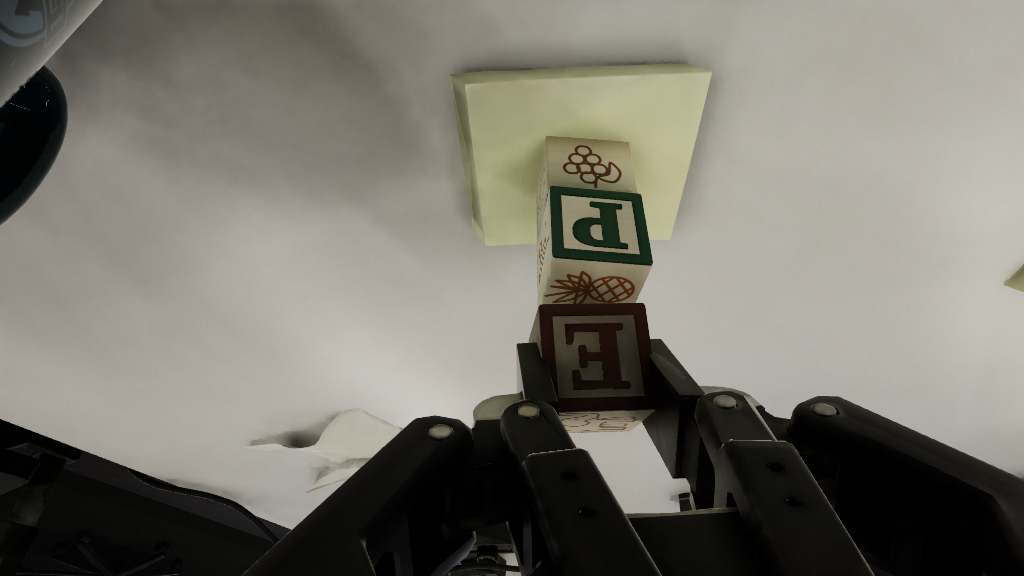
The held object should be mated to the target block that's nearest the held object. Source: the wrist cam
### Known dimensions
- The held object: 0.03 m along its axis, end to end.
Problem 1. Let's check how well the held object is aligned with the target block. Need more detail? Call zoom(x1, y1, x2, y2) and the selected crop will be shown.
zoom(470, 250, 700, 480)
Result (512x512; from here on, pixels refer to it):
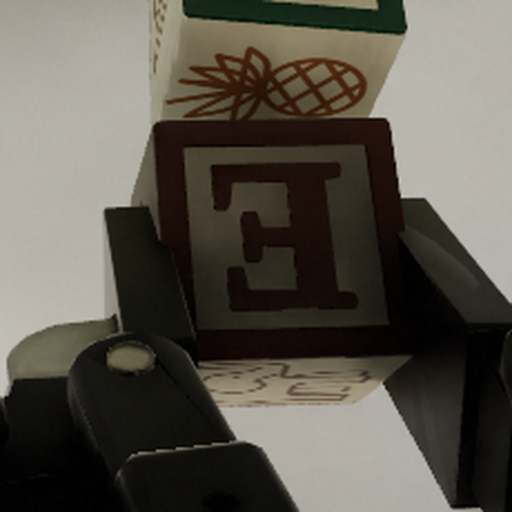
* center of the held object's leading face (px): (250, 160)
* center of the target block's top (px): (272, 92)
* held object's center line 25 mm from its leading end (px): (269, 348)
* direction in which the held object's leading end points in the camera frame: [-0.04, -0.91, 0.41]
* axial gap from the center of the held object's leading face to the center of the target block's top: 11 mm
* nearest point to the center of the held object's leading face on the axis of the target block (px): (278, 158)
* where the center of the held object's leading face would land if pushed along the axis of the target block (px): (246, 95)

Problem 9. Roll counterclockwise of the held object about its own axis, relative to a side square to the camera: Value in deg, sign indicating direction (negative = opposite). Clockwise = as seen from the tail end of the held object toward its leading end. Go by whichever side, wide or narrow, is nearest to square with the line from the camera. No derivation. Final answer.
-12

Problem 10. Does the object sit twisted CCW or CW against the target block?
It sits twisted 2° CCW.

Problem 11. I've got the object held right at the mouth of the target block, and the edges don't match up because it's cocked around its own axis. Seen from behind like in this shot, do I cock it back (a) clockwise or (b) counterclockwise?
a

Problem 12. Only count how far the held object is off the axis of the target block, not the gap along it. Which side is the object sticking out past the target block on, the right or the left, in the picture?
left

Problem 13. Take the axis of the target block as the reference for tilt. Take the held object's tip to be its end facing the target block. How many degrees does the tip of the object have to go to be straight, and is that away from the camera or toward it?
14°, away from the camera

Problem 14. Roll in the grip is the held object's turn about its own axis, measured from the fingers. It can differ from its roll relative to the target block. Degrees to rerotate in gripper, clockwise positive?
-2°

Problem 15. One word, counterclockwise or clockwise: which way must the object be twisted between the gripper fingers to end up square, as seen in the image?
counterclockwise
